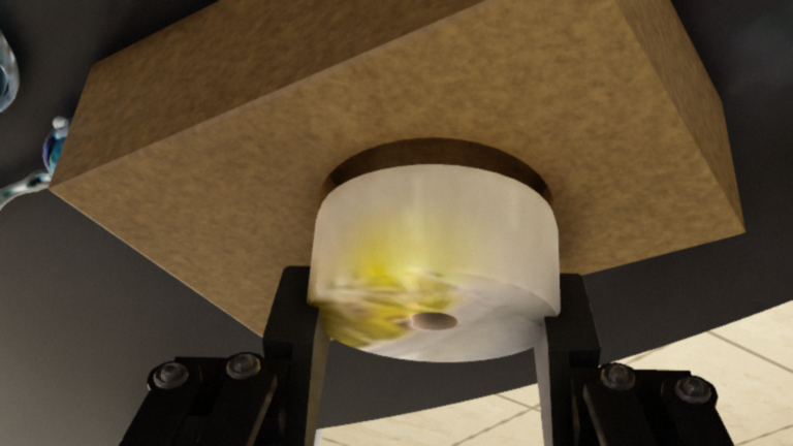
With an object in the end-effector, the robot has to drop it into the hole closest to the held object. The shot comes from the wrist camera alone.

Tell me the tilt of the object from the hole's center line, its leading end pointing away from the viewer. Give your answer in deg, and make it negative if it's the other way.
-8
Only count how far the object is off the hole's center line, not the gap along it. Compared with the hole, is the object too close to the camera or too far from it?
Too close
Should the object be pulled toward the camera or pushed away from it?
pushed
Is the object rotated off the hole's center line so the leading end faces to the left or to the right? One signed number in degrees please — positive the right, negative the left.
-1
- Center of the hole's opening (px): (435, 213)
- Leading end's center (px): (436, 223)
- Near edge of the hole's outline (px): (439, 136)
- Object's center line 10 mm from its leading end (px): (434, 276)
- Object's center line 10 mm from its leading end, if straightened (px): (433, 272)
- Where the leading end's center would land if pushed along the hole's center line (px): (437, 202)
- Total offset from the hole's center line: 3.3 mm
